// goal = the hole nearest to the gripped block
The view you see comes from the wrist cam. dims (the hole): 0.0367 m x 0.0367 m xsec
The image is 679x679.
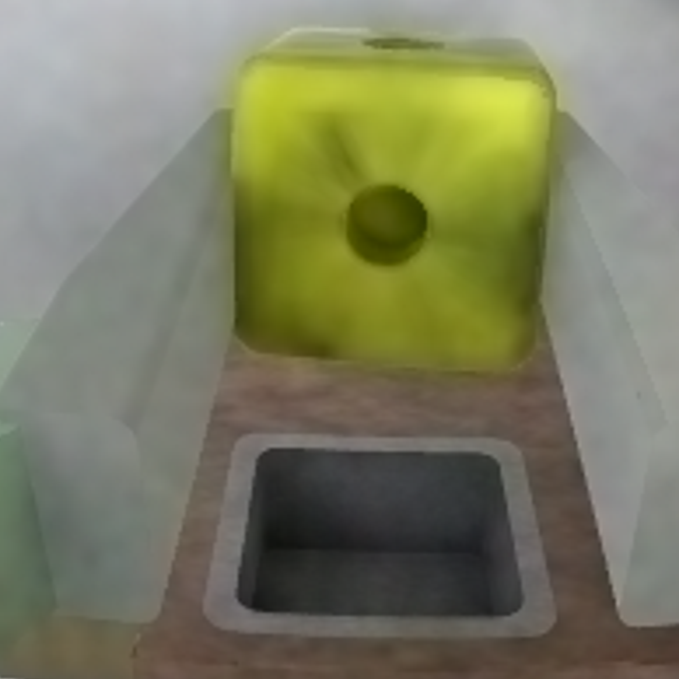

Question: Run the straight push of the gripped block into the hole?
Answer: No. Tilt the gripped block's back end 6.4 degrees toward the viewer, pivoting on its leading end. Turn it 5.4 degrees anticlockwise, as seen from its back end. Move the gripped block 3.0 mm toward the viewer. Then slide it straight in.
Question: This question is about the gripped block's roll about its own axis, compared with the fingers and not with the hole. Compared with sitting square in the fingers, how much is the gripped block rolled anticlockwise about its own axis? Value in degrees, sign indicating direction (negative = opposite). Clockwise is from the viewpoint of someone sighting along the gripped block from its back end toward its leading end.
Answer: -4.1
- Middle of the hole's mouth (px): [379, 526]
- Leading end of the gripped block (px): [389, 318]
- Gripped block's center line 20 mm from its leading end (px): [397, 165]
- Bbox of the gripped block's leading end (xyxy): [230, 265, 529, 382]
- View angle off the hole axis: 50.2 degrees
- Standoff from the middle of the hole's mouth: 31.9 mm
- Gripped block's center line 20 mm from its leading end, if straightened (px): [396, 171]
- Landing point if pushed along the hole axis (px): [378, 512]
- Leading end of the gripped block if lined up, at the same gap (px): [391, 329]
